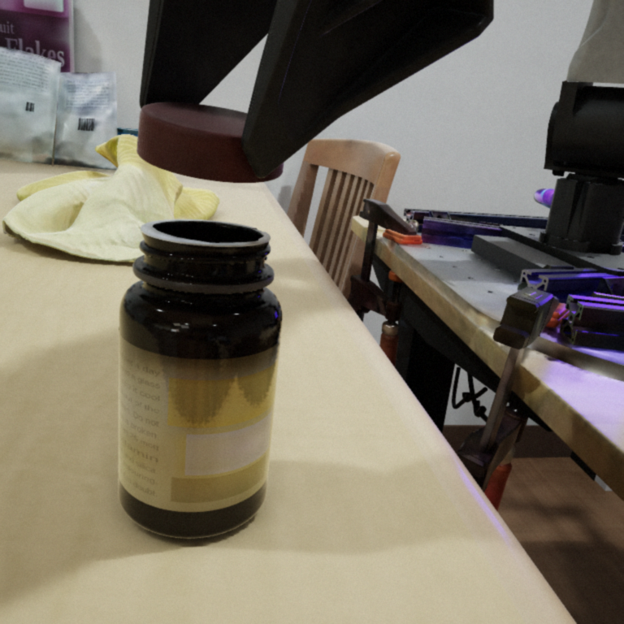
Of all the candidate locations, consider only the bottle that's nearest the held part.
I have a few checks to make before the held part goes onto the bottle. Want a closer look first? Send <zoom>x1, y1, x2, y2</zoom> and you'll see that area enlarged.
<zoom>80, 60, 320, 300</zoom>
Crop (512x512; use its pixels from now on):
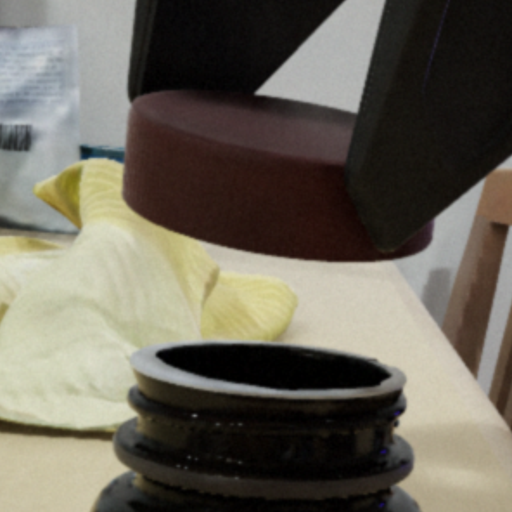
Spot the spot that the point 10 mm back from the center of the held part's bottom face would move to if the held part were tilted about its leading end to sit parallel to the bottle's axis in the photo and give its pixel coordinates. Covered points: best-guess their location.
x=284, y=135
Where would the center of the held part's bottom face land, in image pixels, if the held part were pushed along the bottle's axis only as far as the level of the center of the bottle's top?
x=274, y=354
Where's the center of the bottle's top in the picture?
x=271, y=363
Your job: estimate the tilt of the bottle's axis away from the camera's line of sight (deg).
79.5 degrees
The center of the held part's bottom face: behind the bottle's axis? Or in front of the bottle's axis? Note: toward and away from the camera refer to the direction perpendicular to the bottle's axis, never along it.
behind
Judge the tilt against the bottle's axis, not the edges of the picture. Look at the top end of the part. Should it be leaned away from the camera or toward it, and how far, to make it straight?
Away from the camera, 10.3 degrees
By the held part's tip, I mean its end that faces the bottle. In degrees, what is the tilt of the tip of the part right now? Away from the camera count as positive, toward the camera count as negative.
+10.3°
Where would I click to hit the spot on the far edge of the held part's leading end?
x=283, y=179
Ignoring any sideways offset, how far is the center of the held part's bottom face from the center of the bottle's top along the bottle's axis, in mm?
19 mm
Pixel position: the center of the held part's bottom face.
x=281, y=214
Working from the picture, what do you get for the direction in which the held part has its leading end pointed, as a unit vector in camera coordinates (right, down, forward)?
[-0.18, 0.87, 0.45]
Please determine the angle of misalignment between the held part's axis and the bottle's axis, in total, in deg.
10.7 degrees
